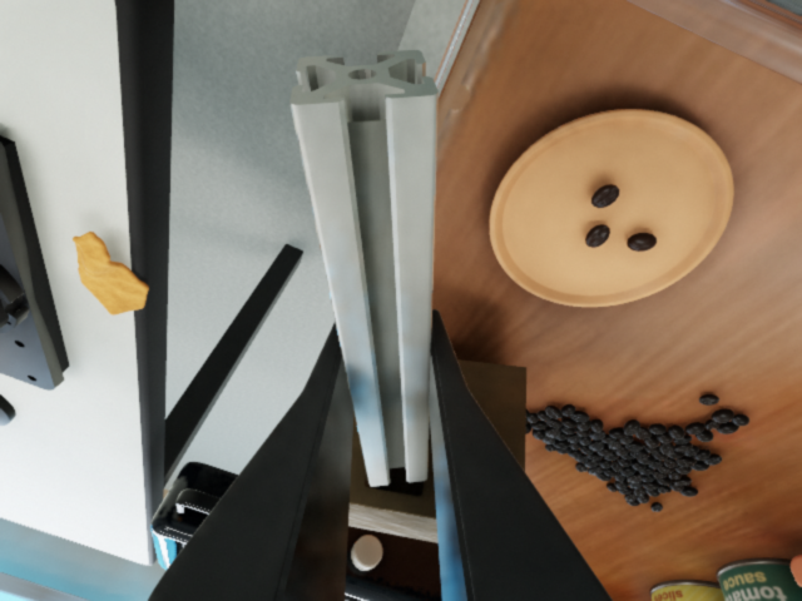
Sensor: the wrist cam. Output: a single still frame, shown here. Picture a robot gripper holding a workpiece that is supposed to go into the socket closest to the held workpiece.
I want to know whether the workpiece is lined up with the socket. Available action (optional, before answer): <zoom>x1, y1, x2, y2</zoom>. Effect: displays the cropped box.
<zoom>280, 320, 510, 550</zoom>
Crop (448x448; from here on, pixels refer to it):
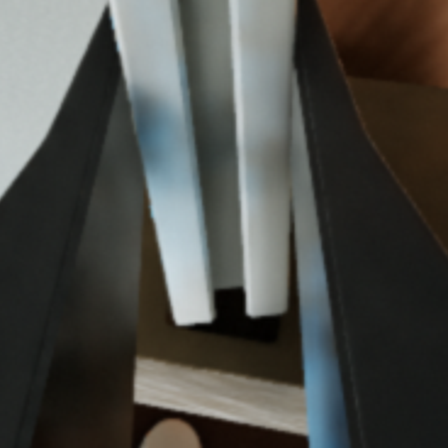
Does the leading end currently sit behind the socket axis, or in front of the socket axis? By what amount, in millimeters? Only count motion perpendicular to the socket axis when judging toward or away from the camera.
In front, 0.2 mm
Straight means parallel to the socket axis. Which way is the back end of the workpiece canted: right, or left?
It's canted right.
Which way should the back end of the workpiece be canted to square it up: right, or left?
It should be canted left.
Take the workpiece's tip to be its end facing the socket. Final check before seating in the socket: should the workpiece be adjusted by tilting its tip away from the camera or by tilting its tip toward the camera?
It should be adjusted by tilting its tip 5° away from the camera.
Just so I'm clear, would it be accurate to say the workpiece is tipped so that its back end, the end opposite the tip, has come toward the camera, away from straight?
No
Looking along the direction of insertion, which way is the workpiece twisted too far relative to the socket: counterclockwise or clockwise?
counterclockwise
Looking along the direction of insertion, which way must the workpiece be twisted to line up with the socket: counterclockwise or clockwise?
clockwise
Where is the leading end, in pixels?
[226, 263]
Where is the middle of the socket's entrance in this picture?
[230, 275]
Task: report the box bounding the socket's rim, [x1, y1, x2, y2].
[162, 213, 293, 344]
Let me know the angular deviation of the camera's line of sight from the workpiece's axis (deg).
25°
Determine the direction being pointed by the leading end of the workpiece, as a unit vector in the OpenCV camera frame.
[0.03, 0.70, 0.71]
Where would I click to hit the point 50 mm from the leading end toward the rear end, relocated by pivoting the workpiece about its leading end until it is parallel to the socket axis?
[189, 148]
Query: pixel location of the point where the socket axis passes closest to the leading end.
[225, 263]
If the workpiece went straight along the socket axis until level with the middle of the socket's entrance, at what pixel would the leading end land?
[230, 276]
